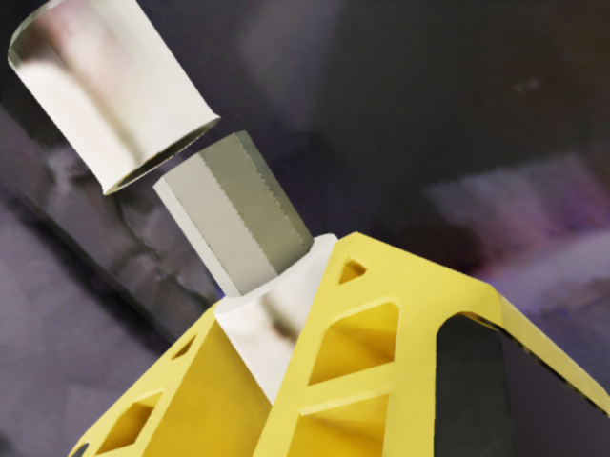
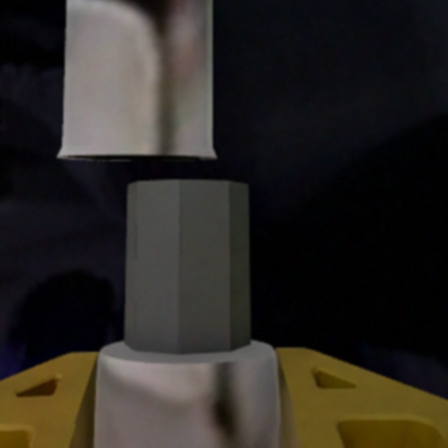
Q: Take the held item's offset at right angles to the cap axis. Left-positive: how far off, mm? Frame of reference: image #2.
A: -7.2 mm
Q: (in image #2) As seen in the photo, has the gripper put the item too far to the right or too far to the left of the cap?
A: It has put it too far to the right.
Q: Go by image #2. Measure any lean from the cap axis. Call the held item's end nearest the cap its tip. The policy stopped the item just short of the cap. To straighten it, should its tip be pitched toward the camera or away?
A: Its tip should be pitched toward the camera.
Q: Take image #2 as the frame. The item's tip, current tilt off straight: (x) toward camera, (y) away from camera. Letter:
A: y
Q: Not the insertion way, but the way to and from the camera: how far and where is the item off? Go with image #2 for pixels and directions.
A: 2.1 mm too close to the camera
